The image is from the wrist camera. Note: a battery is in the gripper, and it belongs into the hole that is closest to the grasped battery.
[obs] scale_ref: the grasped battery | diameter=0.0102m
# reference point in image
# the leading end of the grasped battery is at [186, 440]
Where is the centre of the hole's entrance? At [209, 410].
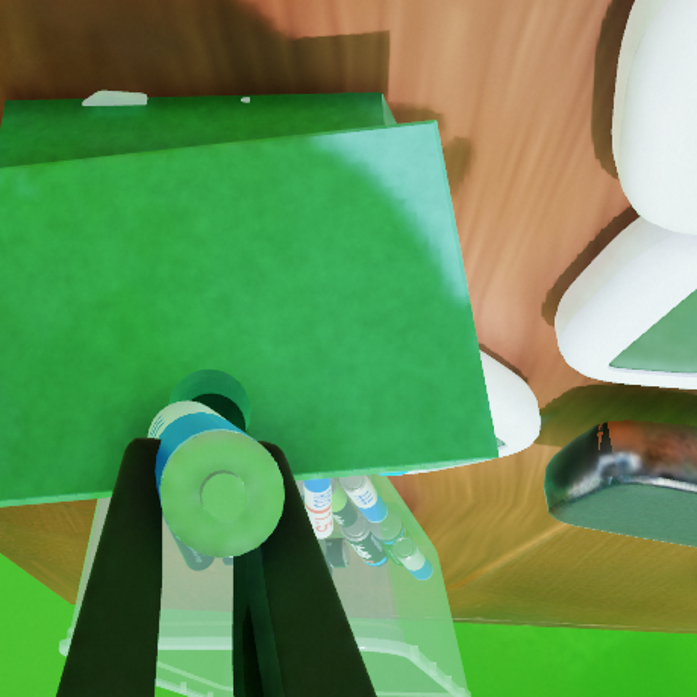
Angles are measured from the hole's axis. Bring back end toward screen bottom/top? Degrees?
Toward screen top, 10°
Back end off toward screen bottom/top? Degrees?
Toward screen bottom, 10°
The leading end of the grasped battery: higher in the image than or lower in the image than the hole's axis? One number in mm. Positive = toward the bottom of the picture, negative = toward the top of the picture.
+4.0
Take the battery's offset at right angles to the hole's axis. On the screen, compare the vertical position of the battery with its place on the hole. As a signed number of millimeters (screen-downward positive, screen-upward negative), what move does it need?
-4.0 mm
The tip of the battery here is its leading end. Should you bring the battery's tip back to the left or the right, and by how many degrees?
The right, 6°
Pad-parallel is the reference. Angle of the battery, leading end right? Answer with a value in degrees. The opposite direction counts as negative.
-1
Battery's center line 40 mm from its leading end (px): [217, 486]
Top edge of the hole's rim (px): [208, 368]
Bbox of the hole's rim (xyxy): [167, 369, 251, 452]
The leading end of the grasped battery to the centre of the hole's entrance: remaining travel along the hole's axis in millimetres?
Can't tell exactly from nearly end-on: about 0 to 11 mm. A side view would settle it.
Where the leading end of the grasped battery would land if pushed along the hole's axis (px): [187, 441]
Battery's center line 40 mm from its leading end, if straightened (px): [170, 408]
